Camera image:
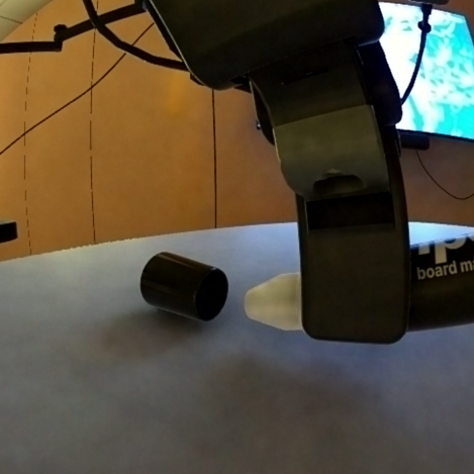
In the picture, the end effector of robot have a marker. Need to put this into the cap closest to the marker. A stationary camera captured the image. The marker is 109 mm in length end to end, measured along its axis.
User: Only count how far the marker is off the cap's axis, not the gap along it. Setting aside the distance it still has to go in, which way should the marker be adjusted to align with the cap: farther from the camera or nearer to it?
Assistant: Nearer
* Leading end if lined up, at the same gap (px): (248, 306)
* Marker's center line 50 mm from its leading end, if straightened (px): (435, 351)
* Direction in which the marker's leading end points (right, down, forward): [-0.70, 0.16, 0.69]
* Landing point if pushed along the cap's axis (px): (216, 293)
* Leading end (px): (251, 304)
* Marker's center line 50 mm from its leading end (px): (443, 283)
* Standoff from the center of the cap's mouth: 12 mm
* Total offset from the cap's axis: 2 mm
